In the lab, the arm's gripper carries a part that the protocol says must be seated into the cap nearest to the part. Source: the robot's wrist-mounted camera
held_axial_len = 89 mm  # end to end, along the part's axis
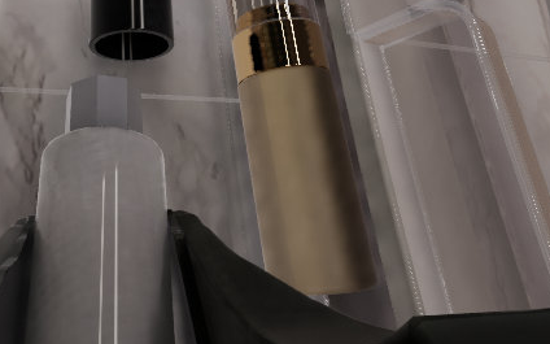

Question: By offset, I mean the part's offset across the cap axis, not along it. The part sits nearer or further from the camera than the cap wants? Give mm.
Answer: Nearer, 4 mm.
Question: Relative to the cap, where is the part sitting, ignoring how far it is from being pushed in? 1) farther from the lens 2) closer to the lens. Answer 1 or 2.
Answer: 2
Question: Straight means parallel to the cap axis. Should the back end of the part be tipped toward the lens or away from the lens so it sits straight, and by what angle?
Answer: Away from the lens, 15°
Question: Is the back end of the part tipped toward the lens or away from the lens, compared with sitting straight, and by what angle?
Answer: Toward the lens, 15°
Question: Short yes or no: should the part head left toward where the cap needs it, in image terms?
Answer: No
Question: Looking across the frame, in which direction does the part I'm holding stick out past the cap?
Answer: To the left.
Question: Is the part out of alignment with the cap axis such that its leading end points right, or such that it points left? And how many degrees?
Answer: 0 degrees
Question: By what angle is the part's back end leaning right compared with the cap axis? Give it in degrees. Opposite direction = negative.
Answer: 0
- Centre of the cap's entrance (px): (131, 46)
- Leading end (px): (103, 94)
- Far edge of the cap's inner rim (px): (131, 60)
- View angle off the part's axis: 58 degrees
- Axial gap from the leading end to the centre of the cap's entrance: 17 mm
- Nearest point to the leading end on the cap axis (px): (133, 98)
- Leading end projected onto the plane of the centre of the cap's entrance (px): (103, 42)
